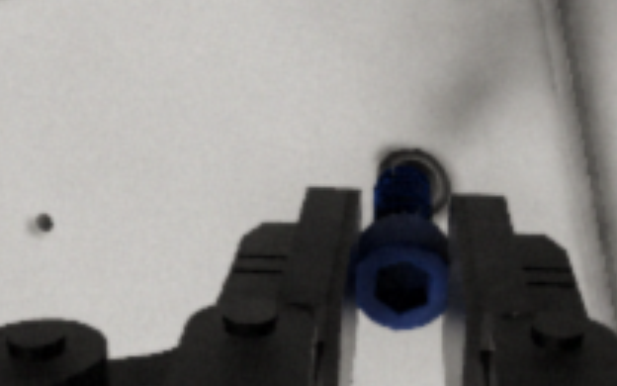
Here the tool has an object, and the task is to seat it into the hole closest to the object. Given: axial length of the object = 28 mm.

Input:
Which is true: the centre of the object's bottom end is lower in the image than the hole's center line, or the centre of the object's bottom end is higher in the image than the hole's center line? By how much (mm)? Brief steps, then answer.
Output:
Leading end at (402, 189), hole at (412, 184)
Gap along the axis ≈ 9.6 mm
Pushed straight in, it lands at (422, 167)
Its miss has a component of 18.3 px toward the top of the picture
Scale that way ≈ 6.23 px/mm
Offset = 18.3 / 6.23 = 2.9 mm
=> higher, 2.9 mm

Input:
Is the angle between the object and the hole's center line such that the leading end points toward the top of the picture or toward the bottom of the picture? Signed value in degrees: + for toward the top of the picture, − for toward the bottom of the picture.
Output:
+4

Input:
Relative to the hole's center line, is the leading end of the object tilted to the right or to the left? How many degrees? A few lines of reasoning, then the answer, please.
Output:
Leading end at (402, 189)
20 mm back along its center line: (402, 256)
If it were straight, that would be at (355, 242)
The difference has a component of 45.5 px to the right
At about 7.42 px/mm, that's 45.5 / 7.42 = 6.1 mm
Its rear end leans asin(6.1 / 20) = 18° that way, so its leading end points to the left
=> left, 18 degrees

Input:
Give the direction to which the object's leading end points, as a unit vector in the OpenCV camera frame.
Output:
[-0.01, -0.41, 0.91]

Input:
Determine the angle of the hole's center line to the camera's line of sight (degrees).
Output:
27 degrees

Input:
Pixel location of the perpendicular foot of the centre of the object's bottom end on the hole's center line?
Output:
(392, 207)
